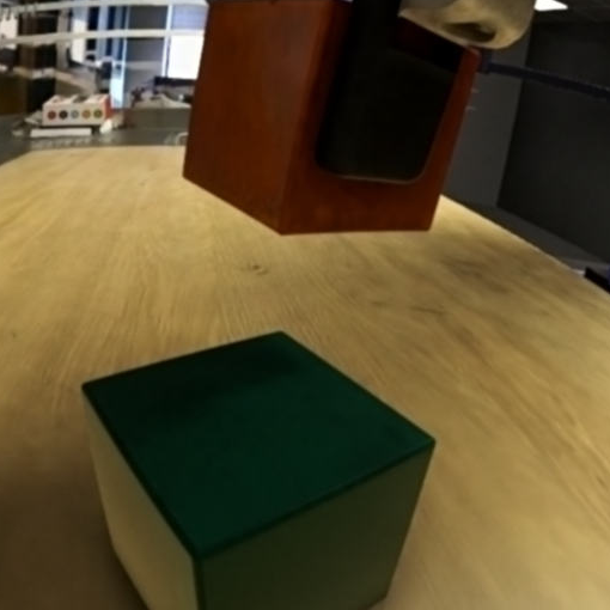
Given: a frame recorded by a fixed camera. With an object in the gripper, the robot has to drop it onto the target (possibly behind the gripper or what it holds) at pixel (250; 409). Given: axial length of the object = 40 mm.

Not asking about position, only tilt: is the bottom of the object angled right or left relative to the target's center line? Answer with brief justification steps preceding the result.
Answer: Bottom at (303, 201)
30 mm back along its center line: (334, 62)
If it were straight, that would be at (321, 60)
The difference has a component of 12.7 px right
At about 5.14 px/mm, that's 12.7 / 5.14 = 2.5 mm
Its rear end leans asin(2.5 / 30) = 5° that way, so its bottom points left
=> left

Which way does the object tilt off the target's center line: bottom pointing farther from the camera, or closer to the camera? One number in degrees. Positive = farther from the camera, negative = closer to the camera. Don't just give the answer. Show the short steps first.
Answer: If it were straight, the object would be seen about 79° from end-on
It's seen about 76° from end-on
Its rear end leans 79 - 76 = 3° closer to the camera, so its bottom points farther from the camera
=> 3

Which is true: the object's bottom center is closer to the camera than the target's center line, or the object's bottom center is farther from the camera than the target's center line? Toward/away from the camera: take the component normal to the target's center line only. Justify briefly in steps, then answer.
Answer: Bottom at (303, 201), target at (250, 409)
Gap along the axis ≈ 32.3 mm
Pushed straight on, it lands at (288, 338)
Its miss has a component of 72.9 px farther from the camera
Scale that way ≈ 2.41 px/mm
Offset = 72.9 / 2.41 = 30.2 mm
=> farther

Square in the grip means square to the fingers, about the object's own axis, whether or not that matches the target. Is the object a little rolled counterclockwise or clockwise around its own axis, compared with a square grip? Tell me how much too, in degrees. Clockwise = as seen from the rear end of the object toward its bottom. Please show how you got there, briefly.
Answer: Across its bottom, its midline runs from (222, 203) to (369, 202)
Square in the fingers, that would run from (222, 203) to (368, 202)
So it's rolled about 1° clockwise
=> 1 degree clockwise

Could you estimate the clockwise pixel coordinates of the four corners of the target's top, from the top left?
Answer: (77, 380), (282, 328), (441, 438), (194, 557)

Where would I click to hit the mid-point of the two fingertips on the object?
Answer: (293, 150)

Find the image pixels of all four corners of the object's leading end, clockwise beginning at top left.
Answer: (179, 178), (318, 179), (431, 233), (280, 238)

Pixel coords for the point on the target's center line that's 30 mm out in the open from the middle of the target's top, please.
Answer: (260, 249)

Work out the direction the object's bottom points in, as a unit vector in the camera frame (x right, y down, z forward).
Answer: [-0.21, 0.80, 0.57]

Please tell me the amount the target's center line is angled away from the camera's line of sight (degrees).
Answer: 55
